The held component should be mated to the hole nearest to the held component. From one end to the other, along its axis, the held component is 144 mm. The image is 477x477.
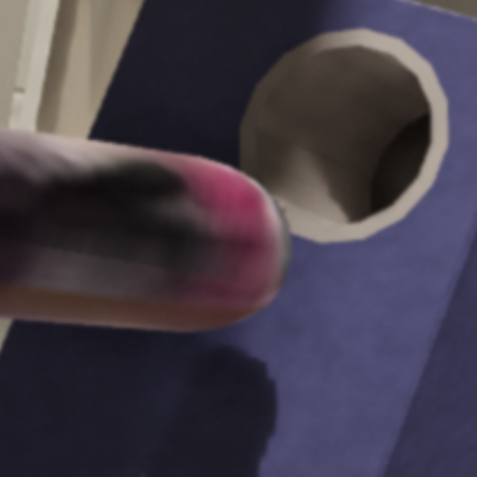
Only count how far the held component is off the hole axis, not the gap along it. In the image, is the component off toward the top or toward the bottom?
Bottom
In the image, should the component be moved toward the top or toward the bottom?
Top
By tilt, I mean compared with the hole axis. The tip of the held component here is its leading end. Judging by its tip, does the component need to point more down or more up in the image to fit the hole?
down
